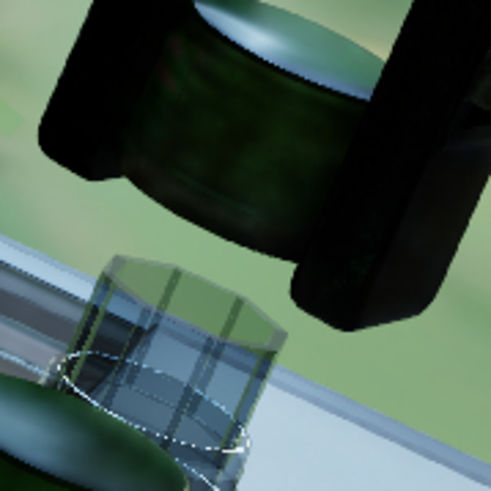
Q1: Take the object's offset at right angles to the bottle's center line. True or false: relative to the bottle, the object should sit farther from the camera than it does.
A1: True
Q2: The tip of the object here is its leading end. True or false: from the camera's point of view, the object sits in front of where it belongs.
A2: True
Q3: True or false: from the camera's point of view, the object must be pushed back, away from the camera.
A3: True
